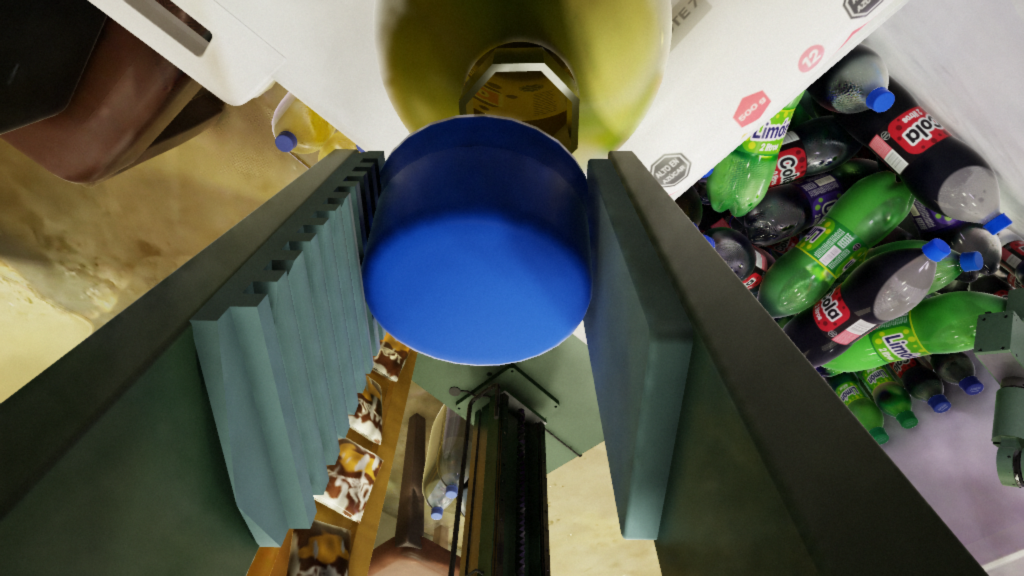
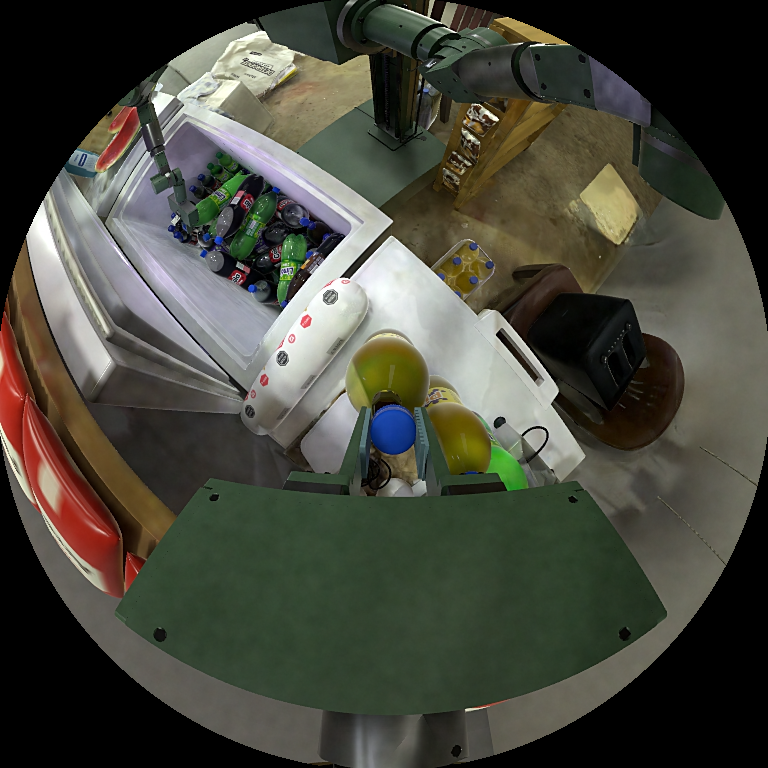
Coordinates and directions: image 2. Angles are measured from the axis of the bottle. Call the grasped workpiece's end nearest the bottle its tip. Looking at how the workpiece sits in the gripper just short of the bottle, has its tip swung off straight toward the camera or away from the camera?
Its tip has swung 13° away from the camera.
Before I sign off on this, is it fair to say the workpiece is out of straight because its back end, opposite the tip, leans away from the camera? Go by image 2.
No
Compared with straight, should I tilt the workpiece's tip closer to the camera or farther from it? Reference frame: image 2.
Closer to the camera.
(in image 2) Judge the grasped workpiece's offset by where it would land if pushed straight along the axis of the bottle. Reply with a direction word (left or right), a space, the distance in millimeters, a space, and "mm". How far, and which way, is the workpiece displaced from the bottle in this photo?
right 5 mm
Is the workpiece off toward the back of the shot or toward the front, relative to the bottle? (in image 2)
Toward the front
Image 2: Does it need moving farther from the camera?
Yes.
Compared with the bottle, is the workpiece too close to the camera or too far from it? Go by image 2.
Too close
